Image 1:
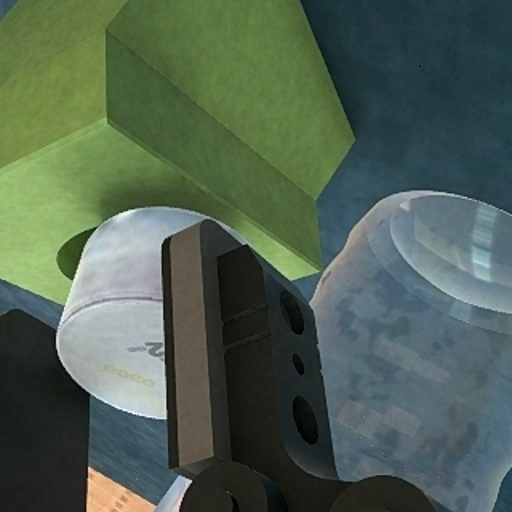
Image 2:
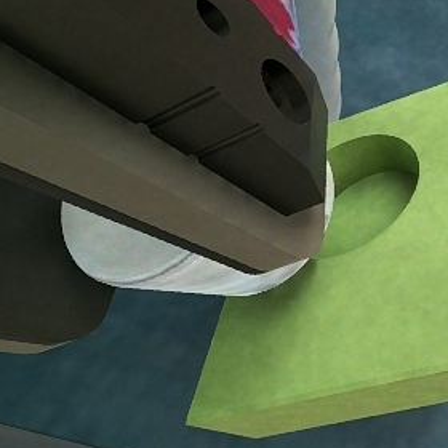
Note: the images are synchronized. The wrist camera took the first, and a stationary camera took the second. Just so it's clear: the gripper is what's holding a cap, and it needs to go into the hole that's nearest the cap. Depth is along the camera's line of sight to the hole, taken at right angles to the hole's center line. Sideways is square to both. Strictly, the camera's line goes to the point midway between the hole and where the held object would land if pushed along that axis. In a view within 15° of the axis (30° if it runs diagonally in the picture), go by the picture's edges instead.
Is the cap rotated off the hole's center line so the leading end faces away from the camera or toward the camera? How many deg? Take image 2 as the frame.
away, 17 degrees
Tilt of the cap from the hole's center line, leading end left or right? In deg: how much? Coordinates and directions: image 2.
right, 13 degrees
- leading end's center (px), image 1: (174, 271)
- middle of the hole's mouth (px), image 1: (144, 260)
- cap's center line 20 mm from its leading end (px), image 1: (153, 360)
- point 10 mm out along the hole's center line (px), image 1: (145, 307)
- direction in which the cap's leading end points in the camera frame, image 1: [0.20, -0.77, 0.61]
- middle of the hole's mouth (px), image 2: (345, 189)
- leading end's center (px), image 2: (260, 208)
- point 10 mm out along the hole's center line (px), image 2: (319, 157)
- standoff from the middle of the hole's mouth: 8.7 mm
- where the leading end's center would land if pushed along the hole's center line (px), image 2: (289, 233)
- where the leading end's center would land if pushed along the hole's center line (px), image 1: (172, 227)
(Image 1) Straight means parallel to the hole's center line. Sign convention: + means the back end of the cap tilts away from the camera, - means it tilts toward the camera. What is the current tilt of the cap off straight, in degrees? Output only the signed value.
-18
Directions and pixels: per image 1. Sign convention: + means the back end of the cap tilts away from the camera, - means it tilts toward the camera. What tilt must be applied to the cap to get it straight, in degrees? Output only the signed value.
+18
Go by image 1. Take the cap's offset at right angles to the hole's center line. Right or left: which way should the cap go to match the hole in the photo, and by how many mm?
Left, 5.6 mm
